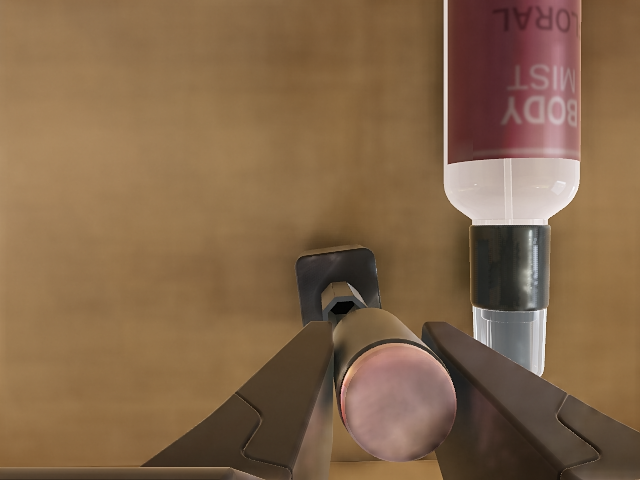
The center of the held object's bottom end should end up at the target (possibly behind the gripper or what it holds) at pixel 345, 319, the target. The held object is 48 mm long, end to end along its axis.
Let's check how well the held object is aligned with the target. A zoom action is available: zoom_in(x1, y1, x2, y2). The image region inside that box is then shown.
zoom_in(280, 240, 480, 440)
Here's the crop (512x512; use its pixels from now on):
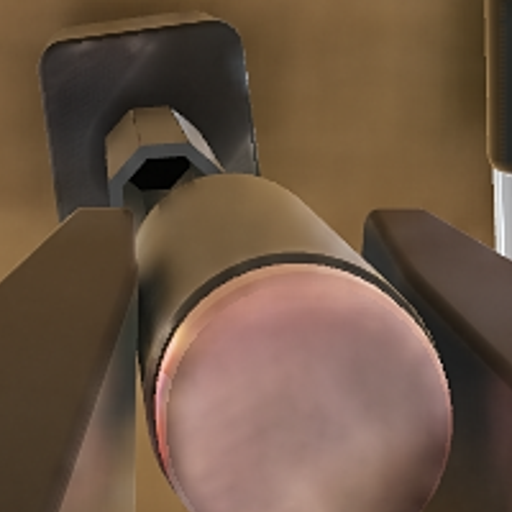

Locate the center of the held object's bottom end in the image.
(231, 277)

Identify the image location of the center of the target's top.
(168, 202)

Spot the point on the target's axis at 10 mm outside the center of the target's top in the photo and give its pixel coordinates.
(173, 218)

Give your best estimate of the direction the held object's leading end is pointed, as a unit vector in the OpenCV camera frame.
[0.00, 0.02, 1.00]

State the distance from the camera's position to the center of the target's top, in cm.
15.5 cm

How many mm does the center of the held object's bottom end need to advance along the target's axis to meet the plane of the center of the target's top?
Can't tell exactly from nearly end-on: roughly 28 to 44 mm. A look from the side would settle it.

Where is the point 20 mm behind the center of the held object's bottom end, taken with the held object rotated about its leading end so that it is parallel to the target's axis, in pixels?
(257, 337)

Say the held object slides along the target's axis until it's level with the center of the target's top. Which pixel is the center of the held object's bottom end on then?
(204, 216)

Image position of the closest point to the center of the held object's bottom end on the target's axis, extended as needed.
(186, 259)

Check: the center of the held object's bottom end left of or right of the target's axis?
right

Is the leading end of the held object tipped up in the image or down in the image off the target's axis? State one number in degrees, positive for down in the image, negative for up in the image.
+3

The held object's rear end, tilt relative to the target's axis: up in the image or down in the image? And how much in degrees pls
3° up

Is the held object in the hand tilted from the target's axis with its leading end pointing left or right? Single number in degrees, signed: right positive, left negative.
+1

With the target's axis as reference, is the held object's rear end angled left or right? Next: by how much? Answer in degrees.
1° left

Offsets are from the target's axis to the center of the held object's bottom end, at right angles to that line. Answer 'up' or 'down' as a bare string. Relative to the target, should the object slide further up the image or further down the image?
up

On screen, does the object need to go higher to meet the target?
Yes

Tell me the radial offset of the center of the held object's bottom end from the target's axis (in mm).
4
